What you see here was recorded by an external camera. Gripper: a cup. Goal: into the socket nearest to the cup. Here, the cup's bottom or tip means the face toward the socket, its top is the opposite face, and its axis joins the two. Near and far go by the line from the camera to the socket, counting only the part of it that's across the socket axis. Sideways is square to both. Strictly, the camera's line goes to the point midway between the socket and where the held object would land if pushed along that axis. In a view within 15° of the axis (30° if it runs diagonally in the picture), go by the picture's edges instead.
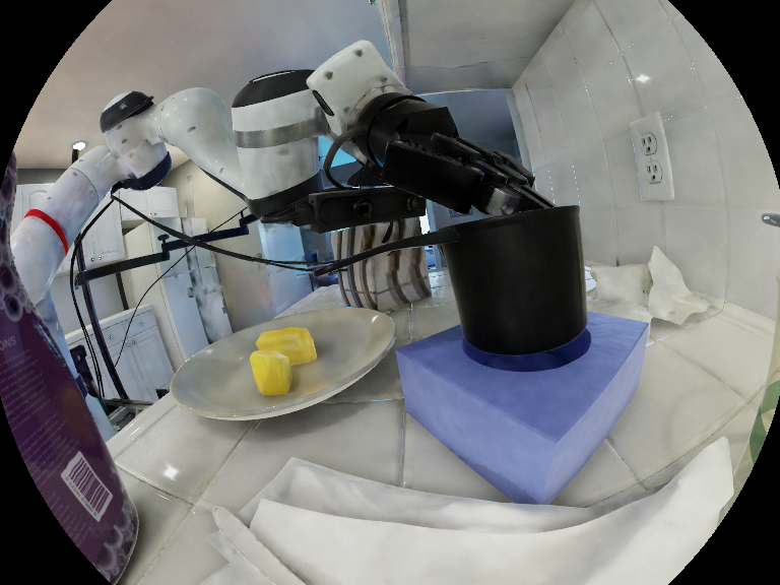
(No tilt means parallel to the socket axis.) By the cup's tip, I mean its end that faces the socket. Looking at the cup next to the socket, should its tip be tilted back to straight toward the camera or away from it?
Its tip should be tilted back away from the camera.
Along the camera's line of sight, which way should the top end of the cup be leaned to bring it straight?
Toward the camera
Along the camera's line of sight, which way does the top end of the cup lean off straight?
Away from the camera
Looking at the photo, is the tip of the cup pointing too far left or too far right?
It's pointing too far right.
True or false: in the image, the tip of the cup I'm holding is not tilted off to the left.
True
